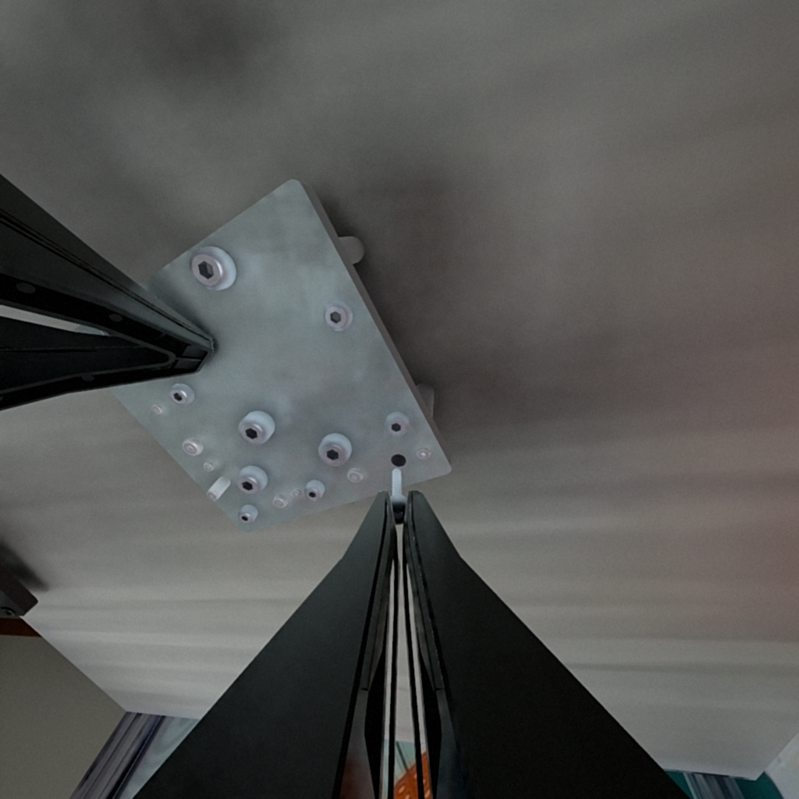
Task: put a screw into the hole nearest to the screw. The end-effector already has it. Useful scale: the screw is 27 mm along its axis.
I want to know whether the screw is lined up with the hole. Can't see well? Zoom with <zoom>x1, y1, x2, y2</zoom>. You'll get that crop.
<zoom>300, 420, 440, 560</zoom>
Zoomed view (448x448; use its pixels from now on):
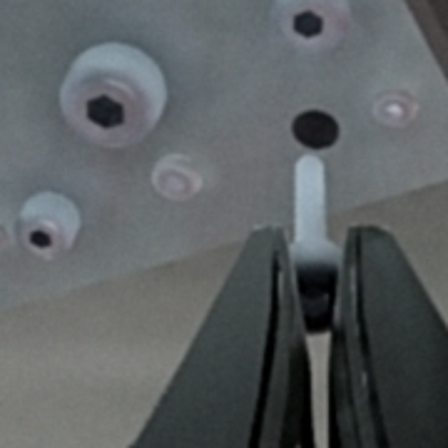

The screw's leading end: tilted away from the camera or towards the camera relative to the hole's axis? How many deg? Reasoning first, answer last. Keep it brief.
If it were straight, the screw would be seen about 41° from end-on
It's seen about 27° from end-on
Its tail end leans 41 - 27 = 14° towards the camera, so its leading end points away from the camera
Answer: 14° away

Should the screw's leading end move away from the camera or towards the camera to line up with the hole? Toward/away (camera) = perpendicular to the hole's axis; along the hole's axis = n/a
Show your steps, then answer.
Leading end at (309, 165), hole at (315, 129)
Gap along the axis ≈ 10.1 mm
Pushed straight in, it lands at (319, 112)
Its miss has a component of 17.5 px towards the camera
Scale that way ≈ 6.3 px/mm
Offset = 17.5 / 6.3 = 2.8 mm
Answer: Away

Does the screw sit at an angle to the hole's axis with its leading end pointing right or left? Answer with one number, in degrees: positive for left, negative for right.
6

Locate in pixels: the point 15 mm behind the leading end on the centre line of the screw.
(310, 232)

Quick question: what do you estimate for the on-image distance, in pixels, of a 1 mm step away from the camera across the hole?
6.2

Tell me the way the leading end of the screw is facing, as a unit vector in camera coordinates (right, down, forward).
[-0.02, -0.25, 0.97]

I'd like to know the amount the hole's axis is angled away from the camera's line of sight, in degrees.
39
